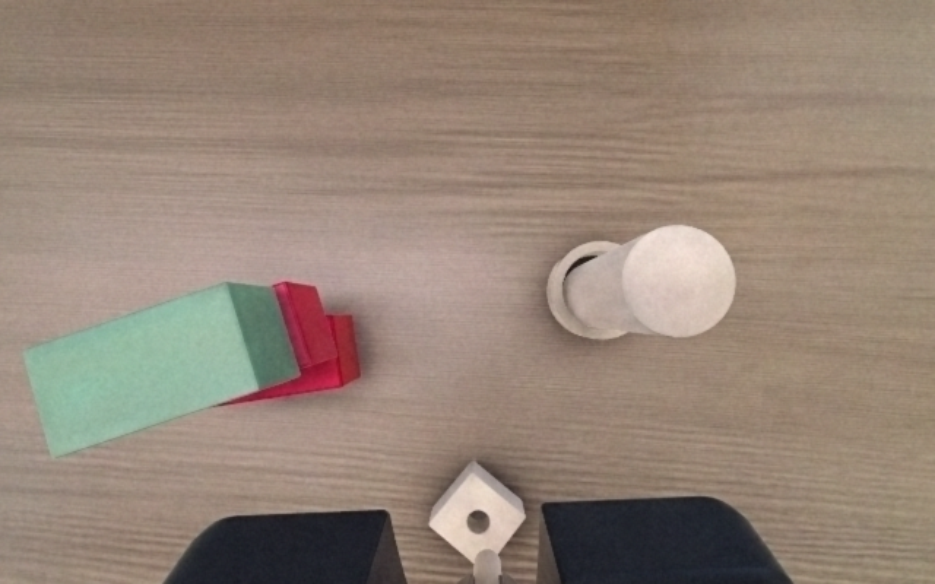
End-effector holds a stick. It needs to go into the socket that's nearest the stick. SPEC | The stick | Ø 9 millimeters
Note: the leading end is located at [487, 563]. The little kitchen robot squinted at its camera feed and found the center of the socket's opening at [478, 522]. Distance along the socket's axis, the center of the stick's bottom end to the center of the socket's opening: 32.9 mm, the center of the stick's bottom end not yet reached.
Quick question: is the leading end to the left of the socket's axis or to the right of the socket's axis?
Right
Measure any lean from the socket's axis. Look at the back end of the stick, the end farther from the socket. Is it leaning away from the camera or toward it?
Toward it
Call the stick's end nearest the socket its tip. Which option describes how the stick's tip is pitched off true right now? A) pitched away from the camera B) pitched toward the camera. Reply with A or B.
A
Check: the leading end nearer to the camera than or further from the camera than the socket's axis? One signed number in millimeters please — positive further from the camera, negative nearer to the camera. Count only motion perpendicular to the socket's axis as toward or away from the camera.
-0.9
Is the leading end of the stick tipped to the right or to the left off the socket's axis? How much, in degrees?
Right, 1 deg
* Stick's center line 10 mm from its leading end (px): [487, 574]
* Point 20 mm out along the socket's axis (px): [478, 546]
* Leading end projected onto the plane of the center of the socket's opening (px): [486, 520]
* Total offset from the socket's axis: 3.4 mm
